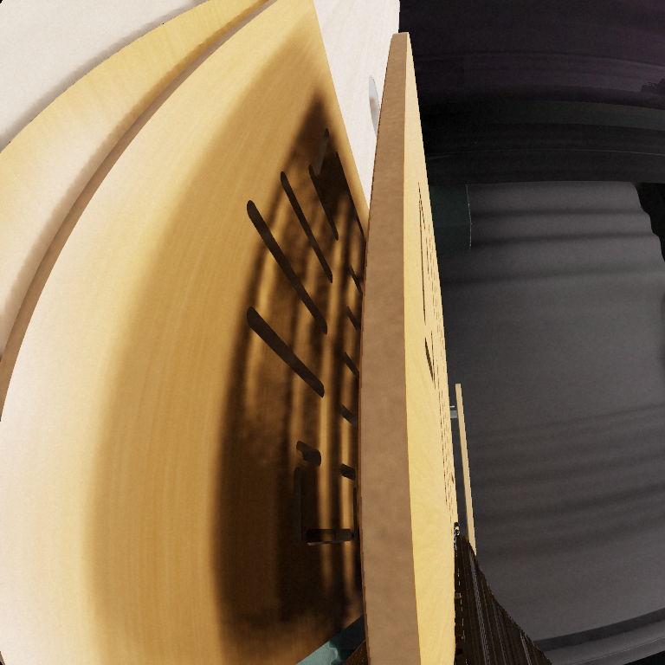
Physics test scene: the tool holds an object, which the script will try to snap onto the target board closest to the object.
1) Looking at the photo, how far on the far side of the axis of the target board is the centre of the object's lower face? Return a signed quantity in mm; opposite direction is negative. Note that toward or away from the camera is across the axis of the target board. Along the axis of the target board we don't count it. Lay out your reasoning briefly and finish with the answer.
Leading end at [425, 365], target board at [336, 337]
Gap along the axis ≈ 20.6 mm
Pushed straight on, it lands at [355, 371]
Its miss has a component of 15.7 px away from the camera
Scale that way ≈ 1.01 px/mm
Offset = 15.7 / 1.01 = 15.5 mm
=> 15.5
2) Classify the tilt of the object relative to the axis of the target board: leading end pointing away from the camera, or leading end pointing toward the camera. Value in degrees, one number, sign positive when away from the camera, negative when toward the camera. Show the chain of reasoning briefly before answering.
If it were straight, the object would be seen about 86° from end-on
It's seen about 86° from end-on
Its rear end leans 86 - 86 = 0°
=> 0
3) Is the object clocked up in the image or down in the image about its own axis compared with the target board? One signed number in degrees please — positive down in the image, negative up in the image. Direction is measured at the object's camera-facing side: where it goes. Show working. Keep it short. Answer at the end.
Across its leading end, its midline runs from [418, 198] to [441, 620]
Matched to the target board, that would run from [418, 198] to [441, 620]
So it's rolled about 0°
=> 0
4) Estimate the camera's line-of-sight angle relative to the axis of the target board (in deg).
73°
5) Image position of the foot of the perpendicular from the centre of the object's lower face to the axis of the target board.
[417, 329]
